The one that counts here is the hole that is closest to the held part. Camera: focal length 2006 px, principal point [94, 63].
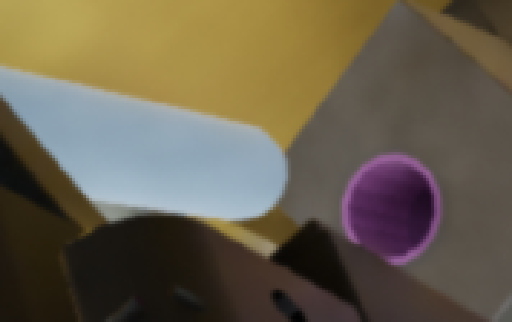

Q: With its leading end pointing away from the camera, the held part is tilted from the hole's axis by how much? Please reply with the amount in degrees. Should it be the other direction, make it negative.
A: 3.0

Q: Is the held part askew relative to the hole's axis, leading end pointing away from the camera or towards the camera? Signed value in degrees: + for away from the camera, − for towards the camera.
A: 3.0

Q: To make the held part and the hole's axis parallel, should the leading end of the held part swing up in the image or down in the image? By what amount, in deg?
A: down, 1.4 degrees

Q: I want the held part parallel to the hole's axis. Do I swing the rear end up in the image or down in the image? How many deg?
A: up, 1.4 degrees

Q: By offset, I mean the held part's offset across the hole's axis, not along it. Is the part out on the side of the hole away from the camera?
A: Yes

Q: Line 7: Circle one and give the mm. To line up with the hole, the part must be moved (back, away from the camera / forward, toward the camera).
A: Forward, toward the camera, 2.5 mm
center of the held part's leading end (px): [251, 174]
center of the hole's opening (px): [391, 209]
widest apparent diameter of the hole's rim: 99 px
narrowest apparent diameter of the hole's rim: 86 px
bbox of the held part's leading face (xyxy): [212, 129, 290, 219]
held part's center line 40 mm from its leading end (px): [78, 141]
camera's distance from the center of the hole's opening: 29.3 cm
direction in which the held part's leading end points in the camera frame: [0.56, 0.14, 0.82]
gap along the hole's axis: 34.0 mm
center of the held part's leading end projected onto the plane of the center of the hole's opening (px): [376, 204]
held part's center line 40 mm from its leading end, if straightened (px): [66, 129]
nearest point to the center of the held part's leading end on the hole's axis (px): [266, 179]
